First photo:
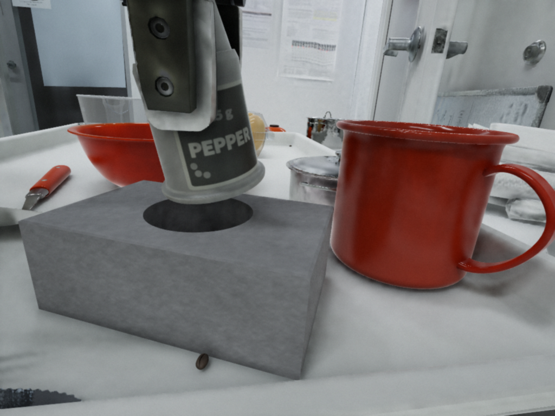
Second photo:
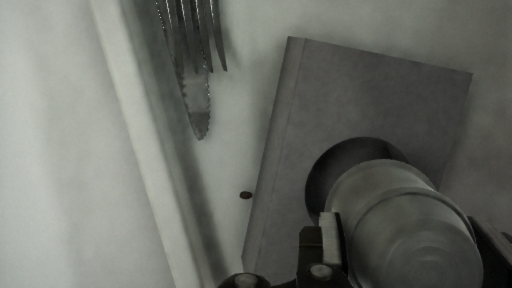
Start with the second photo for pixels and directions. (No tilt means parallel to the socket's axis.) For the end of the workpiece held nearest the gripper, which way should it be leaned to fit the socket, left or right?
right
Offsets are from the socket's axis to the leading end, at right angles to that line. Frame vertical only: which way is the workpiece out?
Toward the bottom
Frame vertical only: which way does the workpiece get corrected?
Toward the top
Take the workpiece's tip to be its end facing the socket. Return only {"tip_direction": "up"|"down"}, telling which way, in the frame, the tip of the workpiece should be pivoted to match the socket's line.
{"tip_direction": "up"}
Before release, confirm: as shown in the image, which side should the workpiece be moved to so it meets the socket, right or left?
Left
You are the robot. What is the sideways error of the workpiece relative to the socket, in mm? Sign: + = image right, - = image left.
+4.9 mm
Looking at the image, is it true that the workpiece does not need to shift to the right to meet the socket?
Yes
